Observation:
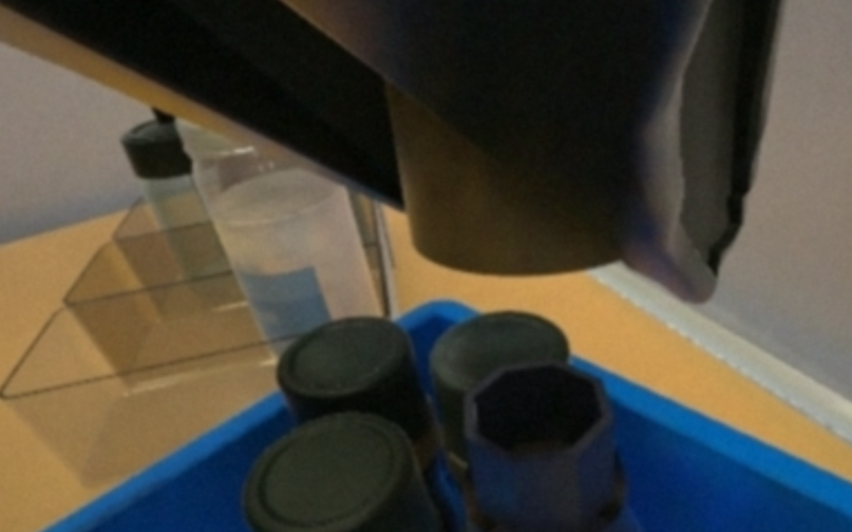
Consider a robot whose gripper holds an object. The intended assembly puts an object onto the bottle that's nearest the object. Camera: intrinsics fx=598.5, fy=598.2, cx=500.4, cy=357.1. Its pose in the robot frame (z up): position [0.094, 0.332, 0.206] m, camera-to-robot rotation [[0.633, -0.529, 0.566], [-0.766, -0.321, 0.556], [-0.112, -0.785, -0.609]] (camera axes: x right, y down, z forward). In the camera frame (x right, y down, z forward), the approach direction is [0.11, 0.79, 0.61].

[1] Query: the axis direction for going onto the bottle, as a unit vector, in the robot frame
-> [0.00, 0.00, -1.00]
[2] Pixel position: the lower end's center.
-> [538, 227]
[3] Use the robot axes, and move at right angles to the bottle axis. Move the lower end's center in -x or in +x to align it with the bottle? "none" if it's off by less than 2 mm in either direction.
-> none
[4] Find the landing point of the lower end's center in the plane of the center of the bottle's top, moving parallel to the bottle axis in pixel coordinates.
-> [553, 412]
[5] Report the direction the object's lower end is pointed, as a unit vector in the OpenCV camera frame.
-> [0.09, 0.86, 0.51]
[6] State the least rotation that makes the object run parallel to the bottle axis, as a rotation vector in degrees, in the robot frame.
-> [3, -6, 0]
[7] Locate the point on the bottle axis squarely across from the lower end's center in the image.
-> [516, 224]
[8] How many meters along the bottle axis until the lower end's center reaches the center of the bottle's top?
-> 0.0270 m
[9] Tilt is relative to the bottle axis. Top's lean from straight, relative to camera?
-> 7° away from the camera.
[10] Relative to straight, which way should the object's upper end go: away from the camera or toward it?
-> Its upper end should go toward the camera.
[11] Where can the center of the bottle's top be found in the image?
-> [535, 406]
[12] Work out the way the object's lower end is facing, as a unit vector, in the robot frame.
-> [-0.11, -0.06, -0.99]
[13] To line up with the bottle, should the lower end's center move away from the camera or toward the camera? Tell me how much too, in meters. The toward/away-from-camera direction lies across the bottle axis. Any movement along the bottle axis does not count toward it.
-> away, 0.0014 m
